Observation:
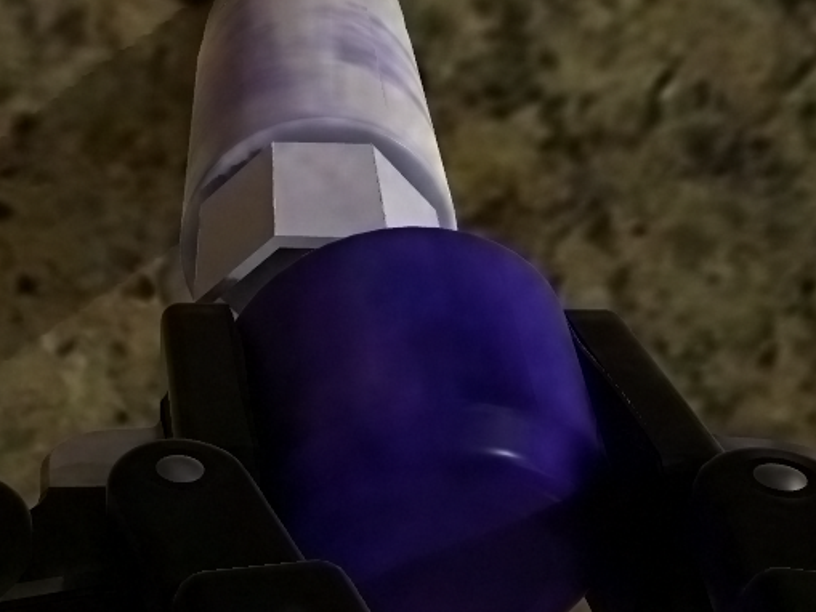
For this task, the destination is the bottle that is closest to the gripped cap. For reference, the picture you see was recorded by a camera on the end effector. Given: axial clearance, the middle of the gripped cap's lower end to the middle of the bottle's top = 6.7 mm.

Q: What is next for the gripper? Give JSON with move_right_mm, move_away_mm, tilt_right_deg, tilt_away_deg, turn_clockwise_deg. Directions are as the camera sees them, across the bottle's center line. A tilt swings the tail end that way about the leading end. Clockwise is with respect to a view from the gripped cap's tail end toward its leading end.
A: {"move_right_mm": -7.2, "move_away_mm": 3.1, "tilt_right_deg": -3, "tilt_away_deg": -14, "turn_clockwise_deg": 0}
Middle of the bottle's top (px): (322, 355)
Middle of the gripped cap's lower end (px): (389, 353)
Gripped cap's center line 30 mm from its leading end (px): (434, 569)
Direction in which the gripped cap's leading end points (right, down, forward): [0.01, -0.71, 0.71]
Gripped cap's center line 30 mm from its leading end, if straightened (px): (414, 514)
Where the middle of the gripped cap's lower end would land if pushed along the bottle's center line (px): (385, 324)
